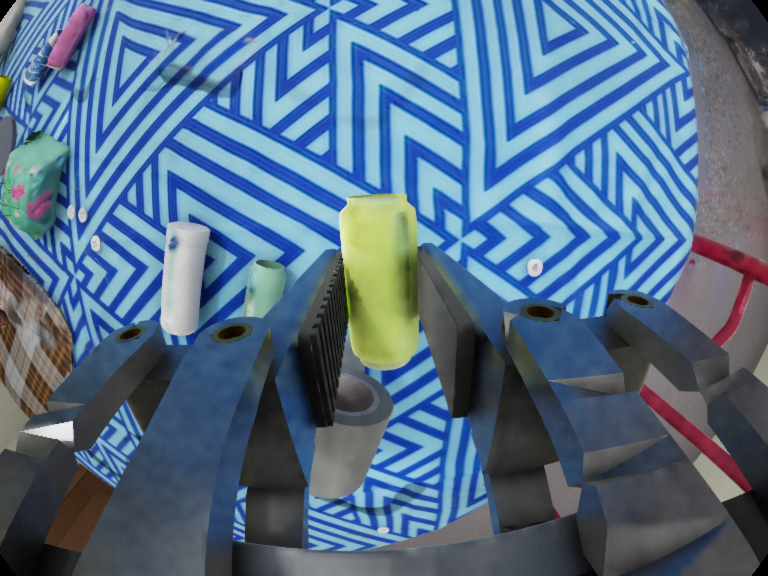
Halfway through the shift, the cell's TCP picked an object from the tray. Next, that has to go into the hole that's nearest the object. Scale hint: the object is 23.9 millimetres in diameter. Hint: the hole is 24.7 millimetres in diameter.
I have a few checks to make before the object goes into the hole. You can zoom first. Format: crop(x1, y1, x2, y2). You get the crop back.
crop(240, 120, 600, 480)
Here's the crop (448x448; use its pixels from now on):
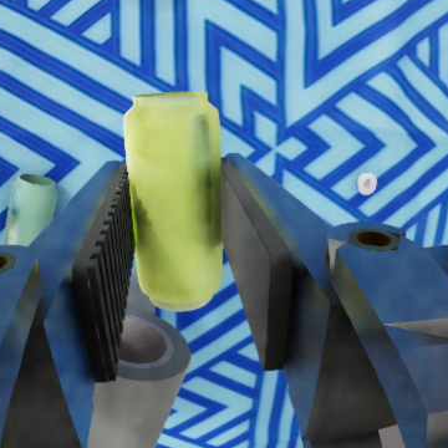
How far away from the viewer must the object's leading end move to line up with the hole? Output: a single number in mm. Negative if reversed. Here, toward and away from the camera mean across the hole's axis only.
2
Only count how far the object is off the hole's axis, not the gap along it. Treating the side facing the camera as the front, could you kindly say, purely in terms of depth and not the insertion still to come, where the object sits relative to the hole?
In front of it
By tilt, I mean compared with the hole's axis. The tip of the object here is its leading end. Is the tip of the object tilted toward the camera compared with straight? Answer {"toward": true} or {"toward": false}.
{"toward": false}
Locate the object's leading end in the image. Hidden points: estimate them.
(181, 294)
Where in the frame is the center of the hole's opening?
(129, 338)
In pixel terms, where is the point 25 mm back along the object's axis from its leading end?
(176, 212)
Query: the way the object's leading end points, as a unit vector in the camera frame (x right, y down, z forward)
[0.05, 0.94, 0.33]
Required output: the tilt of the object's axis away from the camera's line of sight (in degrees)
58
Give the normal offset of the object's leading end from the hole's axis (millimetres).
11
